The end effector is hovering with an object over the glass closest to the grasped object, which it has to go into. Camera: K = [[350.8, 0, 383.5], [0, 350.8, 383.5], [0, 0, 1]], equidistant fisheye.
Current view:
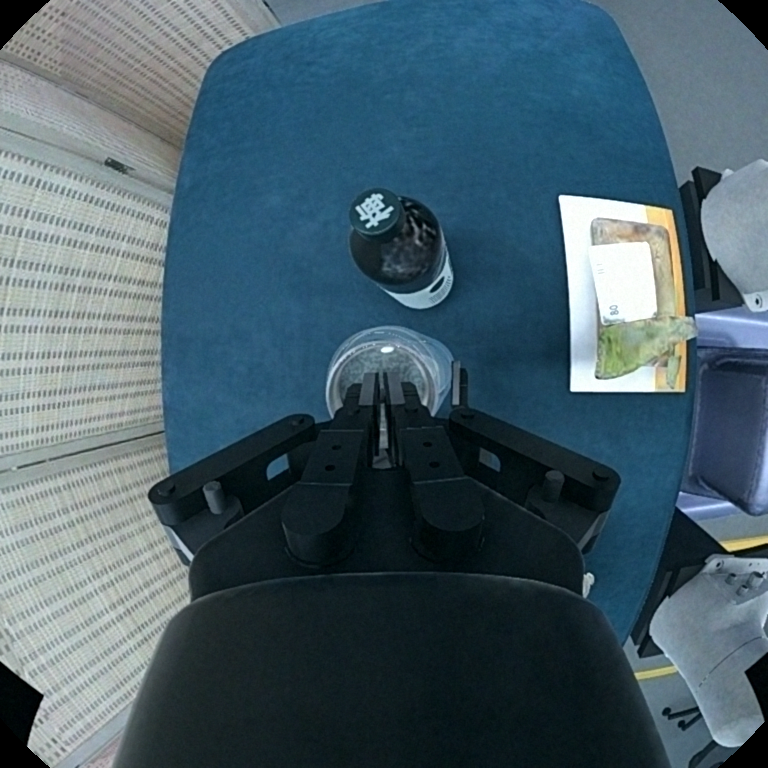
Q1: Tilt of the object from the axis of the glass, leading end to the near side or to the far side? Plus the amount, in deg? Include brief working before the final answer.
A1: Leading end at (381, 385)
30 mm back along its center line: (382, 402)
If it were straight, that would be at (364, 391)
The difference has a component of 12.3 px to the near side
At about 2.24 px/mm, that's 12.3 / 2.24 = 5.5 mm
Its back end leans asin(5.5 / 30) = 11° that way, so its leading end points to the far side
Final answer: Far side, 11°
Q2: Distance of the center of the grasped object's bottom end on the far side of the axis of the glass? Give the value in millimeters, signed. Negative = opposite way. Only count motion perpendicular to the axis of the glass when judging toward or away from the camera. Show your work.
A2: Leading end at (381, 385), glass at (378, 385)
Gap along the axis ≈ 8.4 mm
Pushed straight in, it lands at (385, 383)
Its miss has a component of 6.9 px to the near side
Scale that way ≈ 1.81 px/mm
Offset = 6.9 / 1.81 = 3.8 mm
Final answer: -3.8
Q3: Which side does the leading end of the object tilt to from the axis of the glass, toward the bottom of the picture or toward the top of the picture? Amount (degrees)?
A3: Up, 13°
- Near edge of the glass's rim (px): (427, 369)
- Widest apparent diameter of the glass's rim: 101 px
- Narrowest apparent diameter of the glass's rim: 96 px
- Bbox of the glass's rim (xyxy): [332, 334, 429, 434]
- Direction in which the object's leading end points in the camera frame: [-0.01, -0.24, 0.97]
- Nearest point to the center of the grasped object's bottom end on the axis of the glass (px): (374, 386)
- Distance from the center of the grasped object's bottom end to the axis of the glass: 3.9 mm
